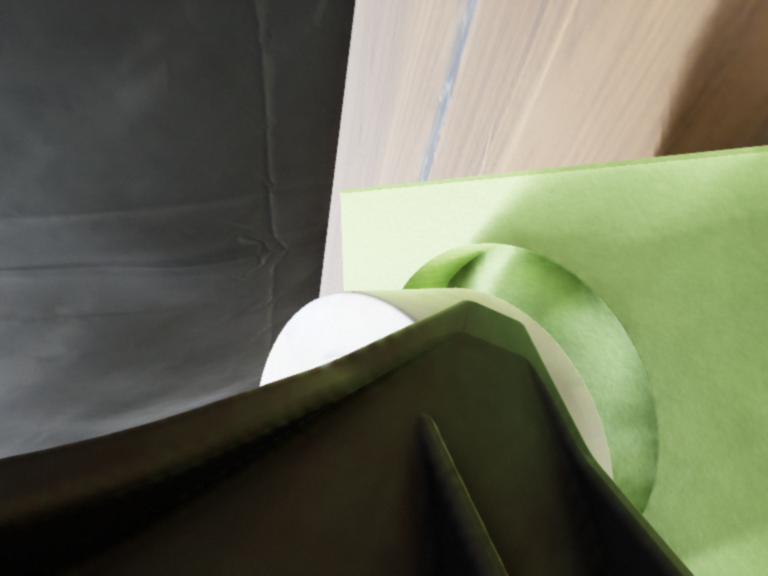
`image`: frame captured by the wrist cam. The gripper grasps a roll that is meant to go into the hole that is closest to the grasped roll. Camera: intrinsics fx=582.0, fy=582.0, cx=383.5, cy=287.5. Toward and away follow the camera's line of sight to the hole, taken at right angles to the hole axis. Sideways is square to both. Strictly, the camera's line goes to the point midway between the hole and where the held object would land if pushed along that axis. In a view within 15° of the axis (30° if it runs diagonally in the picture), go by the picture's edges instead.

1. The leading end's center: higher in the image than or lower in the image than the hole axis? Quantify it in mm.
Lower, 5.7 mm

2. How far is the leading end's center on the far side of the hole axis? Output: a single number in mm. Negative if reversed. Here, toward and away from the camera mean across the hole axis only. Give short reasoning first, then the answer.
Leading end at (457, 450), hole at (490, 405)
Gap along the axis ≈ 7.2 mm
Pushed straight in, it lands at (479, 441)
Its miss has a component of 24.4 px to the far side
Scale that way ≈ 3.64 px/mm
Offset = 24.4 / 3.64 = 6.7 mm
Answer: +6.7

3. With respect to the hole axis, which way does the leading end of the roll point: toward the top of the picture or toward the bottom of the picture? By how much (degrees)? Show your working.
Leading end at (457, 450)
10 mm back along its center line: (423, 461)
If it were straight, that would be at (424, 465)
The difference has a component of 4.3 px toward the top of the picture
At about 5.46 px/mm, that's 4.3 / 5.46 = 0.8 mm
Its tail end leans asin(0.8 / 10) = 5° that way, so its leading end points toward the bottom of the picture
Answer: Down, 5°
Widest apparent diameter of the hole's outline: 344 px
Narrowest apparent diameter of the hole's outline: 261 px
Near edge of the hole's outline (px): (632, 342)
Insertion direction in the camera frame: [0.72, -0.09, 0.69]
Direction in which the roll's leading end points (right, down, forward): [0.75, -0.02, 0.66]
